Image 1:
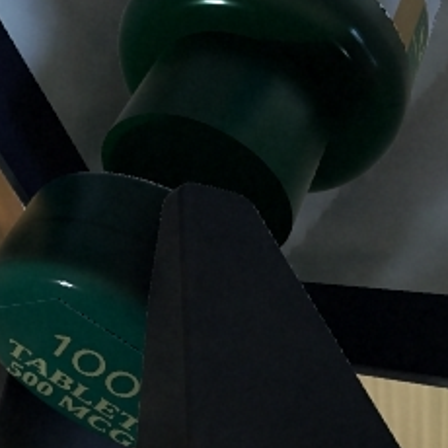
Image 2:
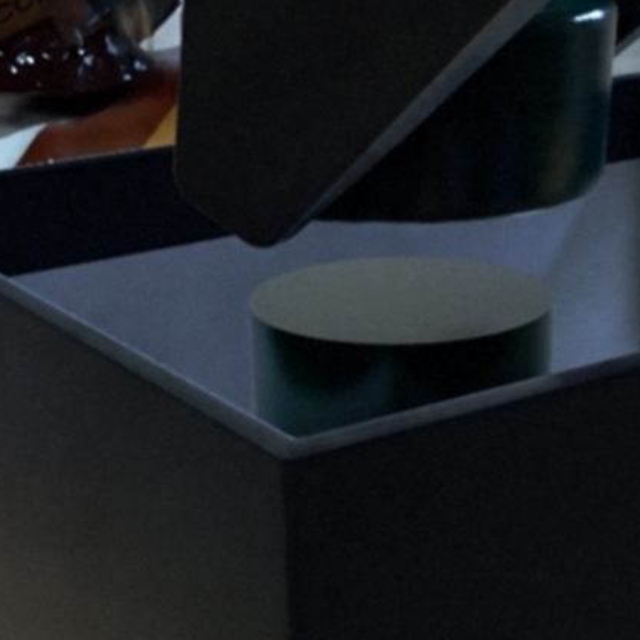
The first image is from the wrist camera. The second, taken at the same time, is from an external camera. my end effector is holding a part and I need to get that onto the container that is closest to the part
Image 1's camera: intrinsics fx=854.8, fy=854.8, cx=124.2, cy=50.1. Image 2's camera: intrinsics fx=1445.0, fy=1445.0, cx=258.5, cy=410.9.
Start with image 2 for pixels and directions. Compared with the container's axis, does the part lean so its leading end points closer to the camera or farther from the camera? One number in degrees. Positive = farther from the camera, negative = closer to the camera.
-1
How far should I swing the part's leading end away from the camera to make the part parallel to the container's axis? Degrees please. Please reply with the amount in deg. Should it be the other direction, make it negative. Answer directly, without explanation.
1
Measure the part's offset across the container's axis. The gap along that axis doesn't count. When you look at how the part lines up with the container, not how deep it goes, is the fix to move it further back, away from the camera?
Yes
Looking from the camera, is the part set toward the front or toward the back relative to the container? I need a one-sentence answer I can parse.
It is set toward the front.
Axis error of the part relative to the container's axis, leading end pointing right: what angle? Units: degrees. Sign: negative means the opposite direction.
-1
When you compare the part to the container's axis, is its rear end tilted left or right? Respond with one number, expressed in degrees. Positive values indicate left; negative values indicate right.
-1
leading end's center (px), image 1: (151, 267)
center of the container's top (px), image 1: (192, 191)
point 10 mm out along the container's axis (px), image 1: (165, 241)
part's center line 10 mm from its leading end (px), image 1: (122, 325)
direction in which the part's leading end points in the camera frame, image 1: [0.42, -0.61, 0.67]
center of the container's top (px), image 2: (399, 296)
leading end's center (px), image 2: (393, 179)
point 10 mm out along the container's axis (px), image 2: (398, 199)
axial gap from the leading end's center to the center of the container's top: 12.7 mm
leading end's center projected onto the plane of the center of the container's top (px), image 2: (394, 306)
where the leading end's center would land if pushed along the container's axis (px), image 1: (186, 203)
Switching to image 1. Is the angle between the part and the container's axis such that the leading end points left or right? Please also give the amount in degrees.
1 deg left
